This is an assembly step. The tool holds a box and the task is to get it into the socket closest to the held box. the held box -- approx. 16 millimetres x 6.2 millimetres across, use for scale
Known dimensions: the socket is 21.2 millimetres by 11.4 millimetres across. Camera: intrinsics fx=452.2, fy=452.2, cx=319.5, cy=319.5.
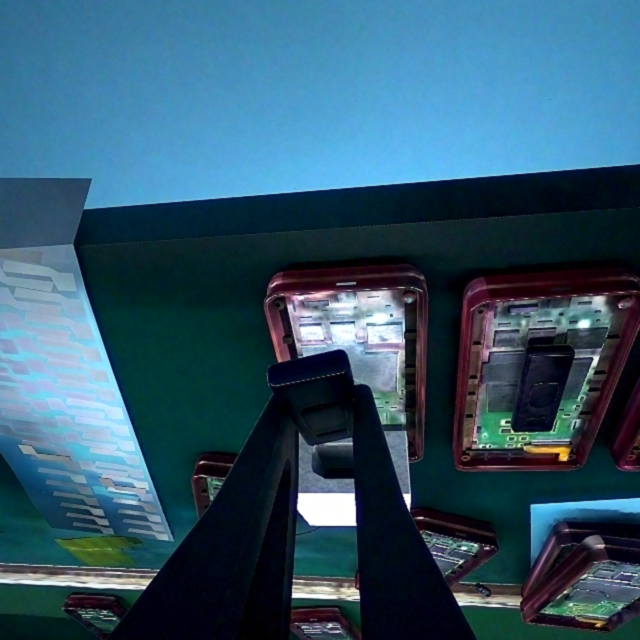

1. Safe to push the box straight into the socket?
No. Swing the box's tail end 5° to the far side, pivoting on its leading end. Twist it 11° clockwise, as seen from its tail end. Then push it straight in.

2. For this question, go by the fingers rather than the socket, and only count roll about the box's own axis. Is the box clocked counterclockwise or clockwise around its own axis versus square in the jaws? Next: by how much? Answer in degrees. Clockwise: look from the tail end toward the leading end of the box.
11° counterclockwise

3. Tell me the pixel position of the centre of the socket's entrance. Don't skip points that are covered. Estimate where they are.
[344, 460]

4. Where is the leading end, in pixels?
[334, 432]

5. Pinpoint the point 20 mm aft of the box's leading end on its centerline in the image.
[324, 409]

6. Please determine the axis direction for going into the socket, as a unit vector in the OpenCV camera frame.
[0.15, 0.56, 0.81]

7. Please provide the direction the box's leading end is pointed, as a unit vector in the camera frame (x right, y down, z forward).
[0.14, 0.48, 0.86]

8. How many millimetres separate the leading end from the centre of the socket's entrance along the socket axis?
23.5 mm

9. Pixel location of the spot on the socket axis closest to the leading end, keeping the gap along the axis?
[335, 433]

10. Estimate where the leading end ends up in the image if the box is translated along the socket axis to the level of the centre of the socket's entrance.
[343, 459]
